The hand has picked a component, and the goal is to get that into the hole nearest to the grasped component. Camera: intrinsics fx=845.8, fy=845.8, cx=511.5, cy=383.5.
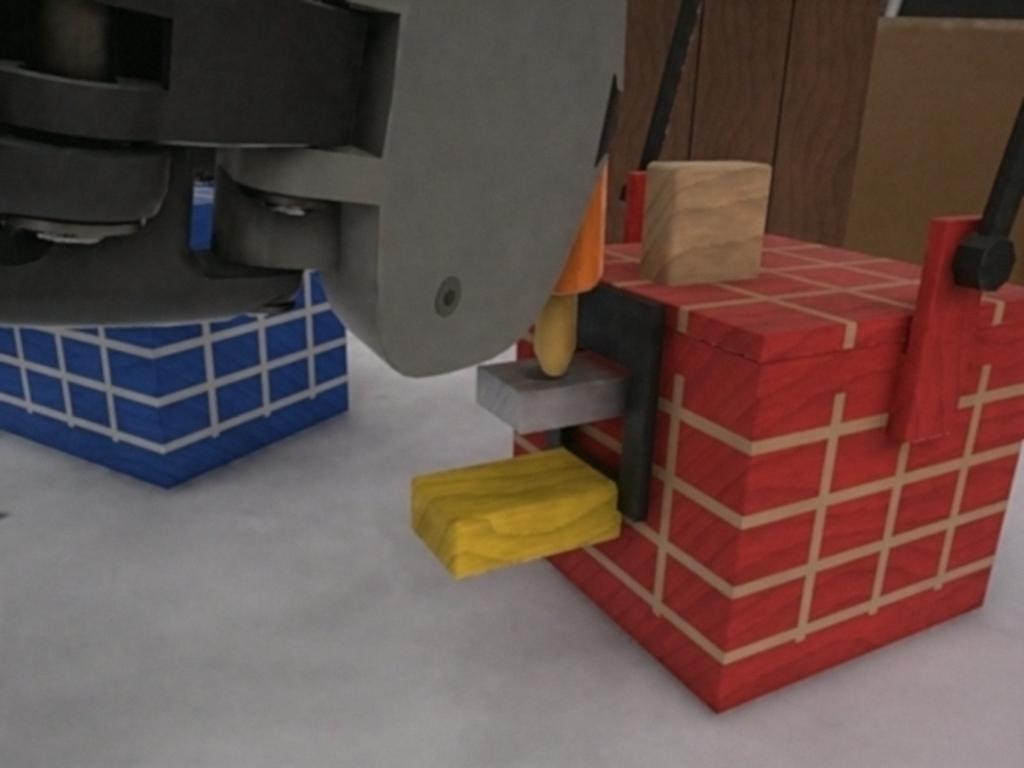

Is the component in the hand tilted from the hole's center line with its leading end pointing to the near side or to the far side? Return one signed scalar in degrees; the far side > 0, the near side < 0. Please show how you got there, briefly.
If it were straight, the component would be seen about 72° from end-on
It's seen about 66° from end-on
Its back end leans 72 - 66 = 6° to the near side, so its leading end points to the far side
Answer: 6
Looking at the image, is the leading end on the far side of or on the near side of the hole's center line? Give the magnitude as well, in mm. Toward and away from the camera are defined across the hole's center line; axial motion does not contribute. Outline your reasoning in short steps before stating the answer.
Leading end at x=554, y=372, hole at x=544, y=372
Gap along the axis ≈ 2.7 mm
Pushed straight in, it lands at x=553, y=388
Its miss has a component of 15.8 px to the near side
Scale that way ≈ 1.91 px/mm
Offset = 15.8 / 1.91 = 8.3 mm
Answer: near side, 8.3 mm
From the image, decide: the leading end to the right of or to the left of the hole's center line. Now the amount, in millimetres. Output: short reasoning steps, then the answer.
Leading end at x=554, y=372, hole at x=544, y=372
Gap along the axis ≈ 2.7 mm
Pushed straight in, it lands at x=553, y=388
Its miss has a component of 9.7 px right
Scale that way ≈ 6.08 px/mm
Offset = 9.7 / 6.08 = 1.6 mm
Answer: right, 1.6 mm
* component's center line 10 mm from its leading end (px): x=555, y=313
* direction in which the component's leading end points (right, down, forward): [0.00, 0.90, 0.43]
